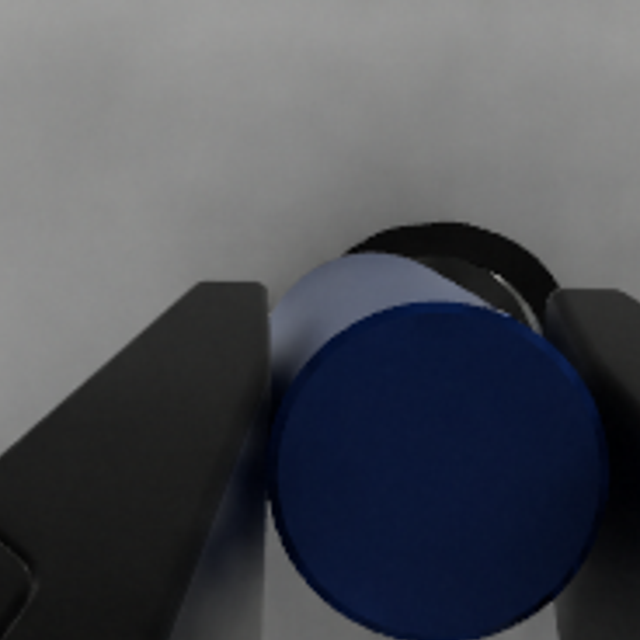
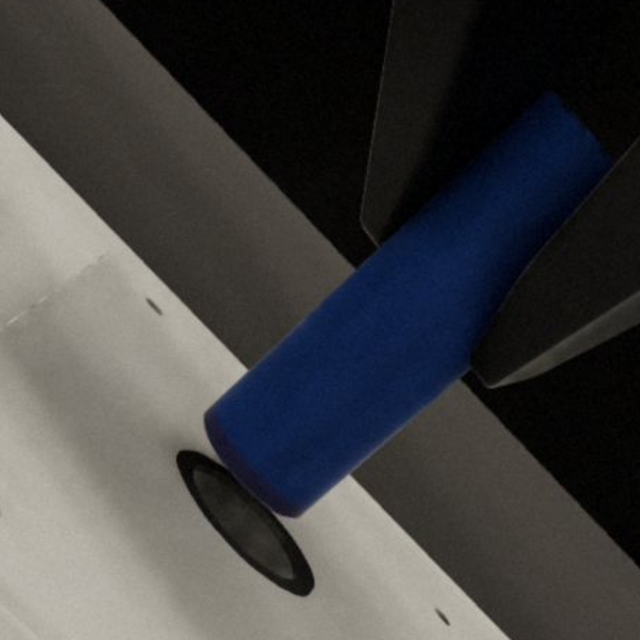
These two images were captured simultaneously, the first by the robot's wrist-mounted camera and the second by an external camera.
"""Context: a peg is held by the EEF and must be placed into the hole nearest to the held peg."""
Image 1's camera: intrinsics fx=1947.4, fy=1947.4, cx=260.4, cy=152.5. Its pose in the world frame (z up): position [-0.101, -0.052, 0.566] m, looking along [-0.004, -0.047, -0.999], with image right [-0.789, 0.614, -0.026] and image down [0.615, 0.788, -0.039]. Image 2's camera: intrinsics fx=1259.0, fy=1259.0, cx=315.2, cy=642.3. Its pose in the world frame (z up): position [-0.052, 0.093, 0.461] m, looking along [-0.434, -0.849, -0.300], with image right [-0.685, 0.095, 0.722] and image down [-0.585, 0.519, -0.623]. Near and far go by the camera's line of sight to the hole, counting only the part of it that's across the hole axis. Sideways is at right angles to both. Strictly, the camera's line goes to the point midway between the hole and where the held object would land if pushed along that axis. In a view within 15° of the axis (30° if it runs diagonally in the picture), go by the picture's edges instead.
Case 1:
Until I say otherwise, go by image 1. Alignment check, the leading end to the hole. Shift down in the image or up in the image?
down

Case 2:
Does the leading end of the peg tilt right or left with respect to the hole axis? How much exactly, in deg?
left, 2°

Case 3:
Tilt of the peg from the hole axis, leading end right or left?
left

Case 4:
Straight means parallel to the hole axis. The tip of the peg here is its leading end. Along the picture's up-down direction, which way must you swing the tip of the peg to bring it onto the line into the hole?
Downward

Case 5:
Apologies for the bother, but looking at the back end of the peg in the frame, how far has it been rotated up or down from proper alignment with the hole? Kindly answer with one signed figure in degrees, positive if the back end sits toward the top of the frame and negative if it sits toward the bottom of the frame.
-2°

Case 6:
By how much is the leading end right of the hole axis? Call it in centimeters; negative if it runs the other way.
-0.49
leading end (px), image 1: [370, 363]
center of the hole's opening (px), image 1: [434, 370]
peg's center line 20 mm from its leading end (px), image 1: [391, 395]
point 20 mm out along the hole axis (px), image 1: [454, 393]
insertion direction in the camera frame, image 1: [0.03, 0.04, 1.00]
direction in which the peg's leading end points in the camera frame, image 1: [-0.01, 0.01, 1.00]
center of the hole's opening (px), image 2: [247, 521]
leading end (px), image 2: [250, 466]
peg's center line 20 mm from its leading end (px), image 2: [380, 349]
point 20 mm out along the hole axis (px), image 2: [375, 403]
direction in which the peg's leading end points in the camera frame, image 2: [-0.73, 0.60, 0.33]
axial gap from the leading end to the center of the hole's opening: 0.42 cm
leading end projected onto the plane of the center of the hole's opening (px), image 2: [225, 490]
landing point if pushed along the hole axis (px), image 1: [369, 359]
